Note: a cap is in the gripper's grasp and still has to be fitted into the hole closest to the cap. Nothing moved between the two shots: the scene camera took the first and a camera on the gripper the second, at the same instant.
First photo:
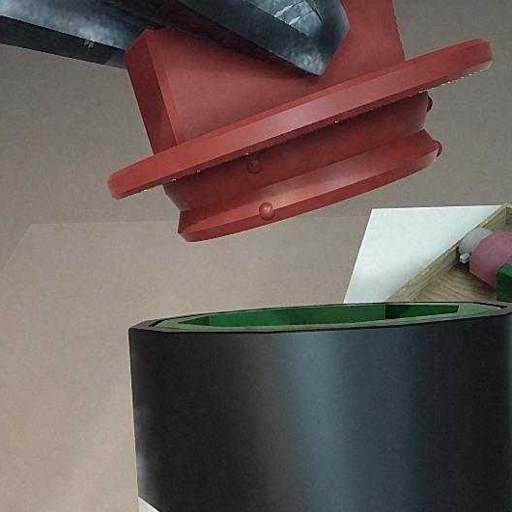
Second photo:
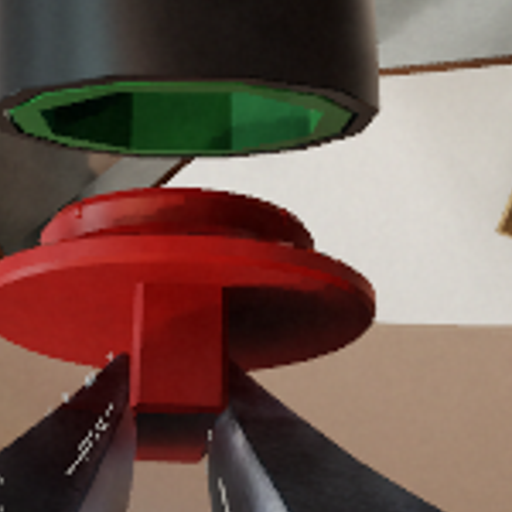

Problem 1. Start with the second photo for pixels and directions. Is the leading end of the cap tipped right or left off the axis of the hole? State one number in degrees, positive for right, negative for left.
1
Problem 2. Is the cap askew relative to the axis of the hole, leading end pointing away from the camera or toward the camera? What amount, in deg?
away, 16°
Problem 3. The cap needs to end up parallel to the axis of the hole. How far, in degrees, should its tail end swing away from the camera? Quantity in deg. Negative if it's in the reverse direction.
16
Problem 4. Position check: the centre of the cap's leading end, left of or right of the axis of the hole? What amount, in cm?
left, 0.02 cm
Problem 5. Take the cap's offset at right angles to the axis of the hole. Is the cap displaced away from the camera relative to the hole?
No
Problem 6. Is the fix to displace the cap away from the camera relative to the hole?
Yes
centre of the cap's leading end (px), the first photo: [302, 201]
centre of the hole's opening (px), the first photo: [315, 314]
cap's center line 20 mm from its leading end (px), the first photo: [269, 76]
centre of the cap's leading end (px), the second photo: [177, 240]
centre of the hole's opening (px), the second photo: [180, 125]
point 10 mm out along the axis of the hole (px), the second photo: [180, 188]
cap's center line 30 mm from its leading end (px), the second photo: [171, 434]
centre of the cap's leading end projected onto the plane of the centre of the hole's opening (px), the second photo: [179, 122]
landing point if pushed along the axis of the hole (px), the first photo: [305, 315]
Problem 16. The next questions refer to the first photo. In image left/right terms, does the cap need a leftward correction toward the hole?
No
